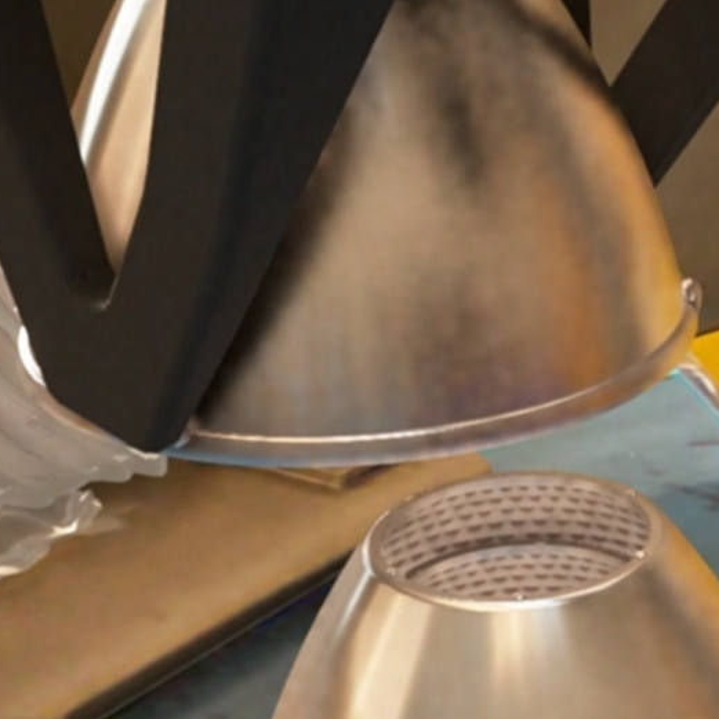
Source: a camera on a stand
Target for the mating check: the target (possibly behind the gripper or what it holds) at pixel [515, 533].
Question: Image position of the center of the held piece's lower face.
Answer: (361, 333)
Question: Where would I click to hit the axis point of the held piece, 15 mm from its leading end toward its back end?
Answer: (349, 196)
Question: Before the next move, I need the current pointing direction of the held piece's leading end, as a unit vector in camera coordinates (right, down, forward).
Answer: [0.02, 0.88, 0.47]
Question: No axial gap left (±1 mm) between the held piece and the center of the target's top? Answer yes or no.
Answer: no
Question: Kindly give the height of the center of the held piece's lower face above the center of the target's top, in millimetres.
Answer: 18
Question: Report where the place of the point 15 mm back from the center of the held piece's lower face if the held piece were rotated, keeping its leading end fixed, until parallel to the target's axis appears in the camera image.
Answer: (347, 198)
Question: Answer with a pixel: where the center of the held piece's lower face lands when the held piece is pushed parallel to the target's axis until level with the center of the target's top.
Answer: (376, 488)
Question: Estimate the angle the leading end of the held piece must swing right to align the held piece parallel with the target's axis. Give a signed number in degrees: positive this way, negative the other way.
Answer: +1.1
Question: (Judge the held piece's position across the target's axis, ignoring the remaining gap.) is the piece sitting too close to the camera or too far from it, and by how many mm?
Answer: too far from the camera, 14 mm
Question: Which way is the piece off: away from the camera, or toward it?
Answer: away
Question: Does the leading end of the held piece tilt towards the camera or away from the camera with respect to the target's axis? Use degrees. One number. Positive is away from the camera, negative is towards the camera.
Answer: -1.3
